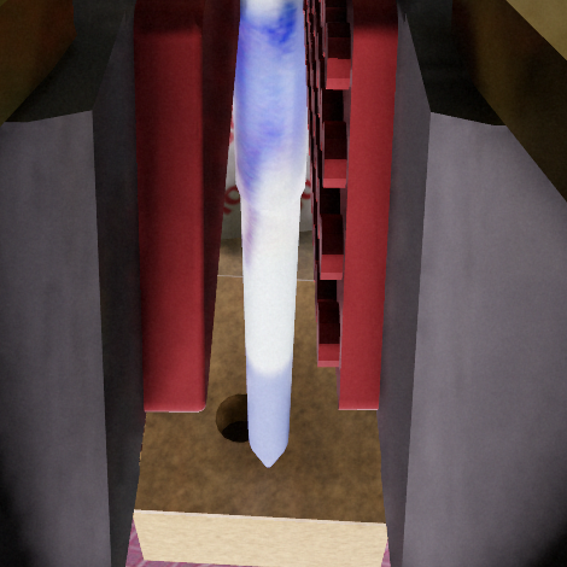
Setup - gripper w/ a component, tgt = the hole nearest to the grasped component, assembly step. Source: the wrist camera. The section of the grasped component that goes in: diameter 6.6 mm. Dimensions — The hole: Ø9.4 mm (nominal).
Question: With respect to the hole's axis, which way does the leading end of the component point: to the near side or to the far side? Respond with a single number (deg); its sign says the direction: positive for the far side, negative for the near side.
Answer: 3
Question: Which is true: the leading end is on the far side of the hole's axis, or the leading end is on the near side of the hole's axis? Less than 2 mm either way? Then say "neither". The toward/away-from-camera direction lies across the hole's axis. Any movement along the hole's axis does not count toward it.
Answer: near side
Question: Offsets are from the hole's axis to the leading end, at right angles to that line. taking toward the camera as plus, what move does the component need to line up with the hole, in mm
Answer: -9.7 mm
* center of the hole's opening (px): (240, 417)
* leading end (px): (268, 462)
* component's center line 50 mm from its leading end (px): (269, 365)
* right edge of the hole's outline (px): (265, 416)
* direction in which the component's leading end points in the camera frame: [-0.04, 0.58, 0.81]
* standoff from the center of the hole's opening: 2.6 mm
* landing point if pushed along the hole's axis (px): (268, 467)
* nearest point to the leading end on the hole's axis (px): (240, 412)
